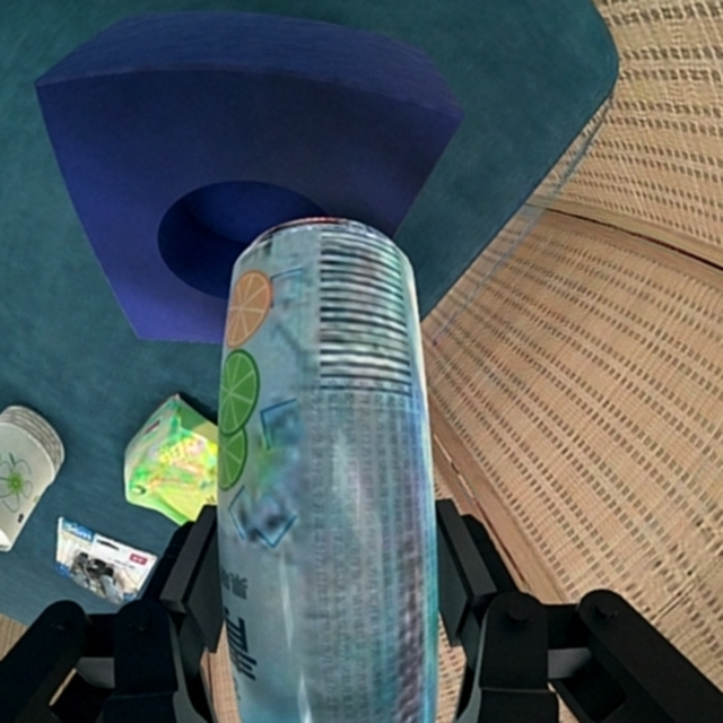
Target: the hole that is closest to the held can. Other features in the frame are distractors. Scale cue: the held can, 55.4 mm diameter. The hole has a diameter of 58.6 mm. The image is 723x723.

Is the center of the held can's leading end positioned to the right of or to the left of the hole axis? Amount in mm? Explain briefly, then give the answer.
Leading end at (322, 268), hole at (248, 253)
Gap along the axis ≈ 3.0 mm
Pushed straight in, it lands at (322, 261)
Its miss has a component of 75.3 px right
Scale that way ≈ 3.16 px/mm
Offset = 75.3 / 3.16 = 23.8 mm
So: 23.8 mm right

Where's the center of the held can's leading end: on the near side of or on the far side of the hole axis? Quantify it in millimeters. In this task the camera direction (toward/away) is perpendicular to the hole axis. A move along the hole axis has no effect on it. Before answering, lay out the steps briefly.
Leading end at (322, 268), hole at (248, 253)
Gap along the axis ≈ 3.0 mm
Pushed straight in, it lands at (322, 261)
Its miss has a component of 3.5 px to the far side
Scale that way ≈ 1.99 px/mm
Offset = 3.5 / 1.99 = 1.8 mm
So: 1.8 mm to the far side

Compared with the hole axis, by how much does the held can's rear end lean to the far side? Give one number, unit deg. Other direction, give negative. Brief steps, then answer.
Leading end at (322, 268)
50 mm back along its center line: (323, 429)
If it were straight, that would be at (325, 427)
The difference has a component of 2.8 px to the far side
At about 0.9 px/mm, that's 2.8 / 0.9 = 3.1 mm
Its rear end leans asin(3.1 / 50) = 4° that way, so its leading end points to the near side
So: 4
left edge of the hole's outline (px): (160, 252)
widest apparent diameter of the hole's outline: 185 px
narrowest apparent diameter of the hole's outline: 121 px
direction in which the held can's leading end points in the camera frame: [-0.04, -0.95, 0.32]
